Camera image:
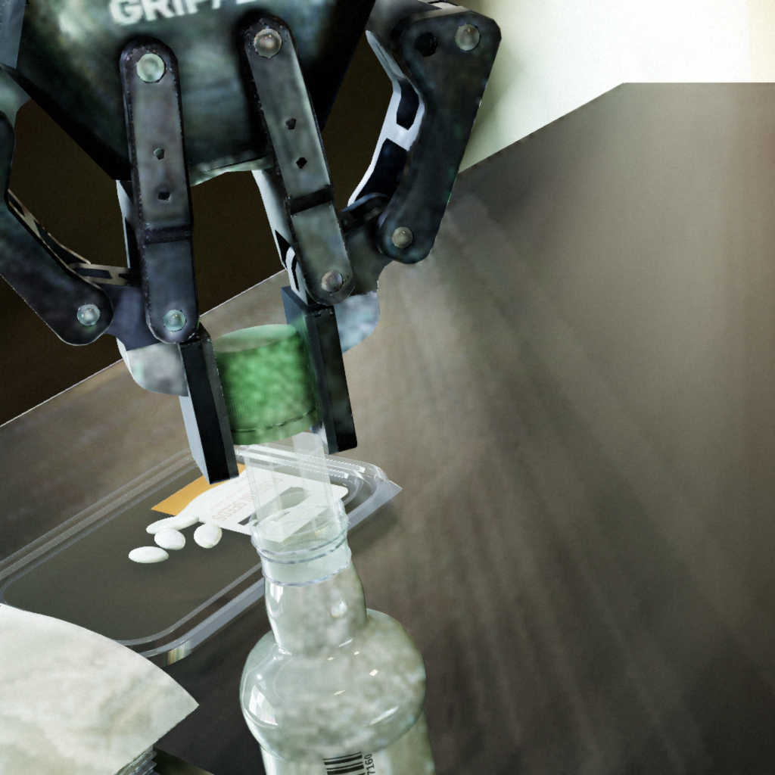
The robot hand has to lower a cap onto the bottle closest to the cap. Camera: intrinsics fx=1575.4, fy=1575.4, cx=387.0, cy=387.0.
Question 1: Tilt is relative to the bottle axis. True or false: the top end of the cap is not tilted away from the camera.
False
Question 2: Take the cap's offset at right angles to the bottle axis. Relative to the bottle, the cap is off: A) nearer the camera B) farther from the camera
B
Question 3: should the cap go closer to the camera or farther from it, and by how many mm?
closer to the camera, 4 mm
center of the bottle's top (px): [282, 449]
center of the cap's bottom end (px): [269, 427]
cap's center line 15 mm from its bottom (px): [256, 369]
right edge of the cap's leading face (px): [319, 416]
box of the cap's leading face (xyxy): [219, 409, 319, 445]
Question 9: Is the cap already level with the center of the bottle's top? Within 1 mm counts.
no
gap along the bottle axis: 5 mm
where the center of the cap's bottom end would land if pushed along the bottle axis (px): [273, 444]
